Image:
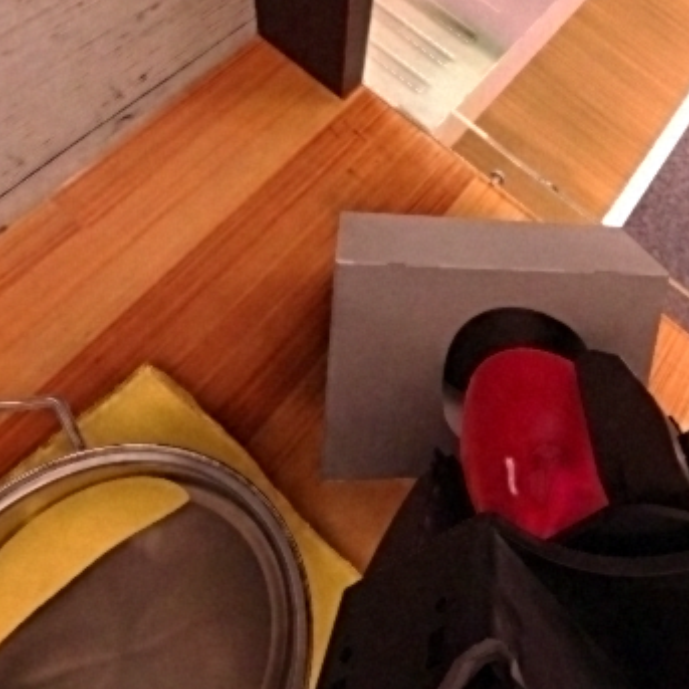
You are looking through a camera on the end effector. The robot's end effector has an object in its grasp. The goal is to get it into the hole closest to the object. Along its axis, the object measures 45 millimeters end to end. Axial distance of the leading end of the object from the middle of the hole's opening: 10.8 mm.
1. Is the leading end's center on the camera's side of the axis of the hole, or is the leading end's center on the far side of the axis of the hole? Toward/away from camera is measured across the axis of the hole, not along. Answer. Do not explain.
far side
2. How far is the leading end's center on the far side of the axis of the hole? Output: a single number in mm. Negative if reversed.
6.0
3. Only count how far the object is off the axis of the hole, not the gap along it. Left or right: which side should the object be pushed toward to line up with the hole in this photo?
left
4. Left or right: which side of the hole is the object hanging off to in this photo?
right
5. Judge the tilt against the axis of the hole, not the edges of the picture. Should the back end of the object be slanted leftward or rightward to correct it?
It should be slanted rightward.
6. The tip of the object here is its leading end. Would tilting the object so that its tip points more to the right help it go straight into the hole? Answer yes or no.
no
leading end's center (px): (534, 418)
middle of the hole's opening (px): (514, 379)
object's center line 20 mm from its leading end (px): (537, 473)
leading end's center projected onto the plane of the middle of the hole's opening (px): (525, 394)
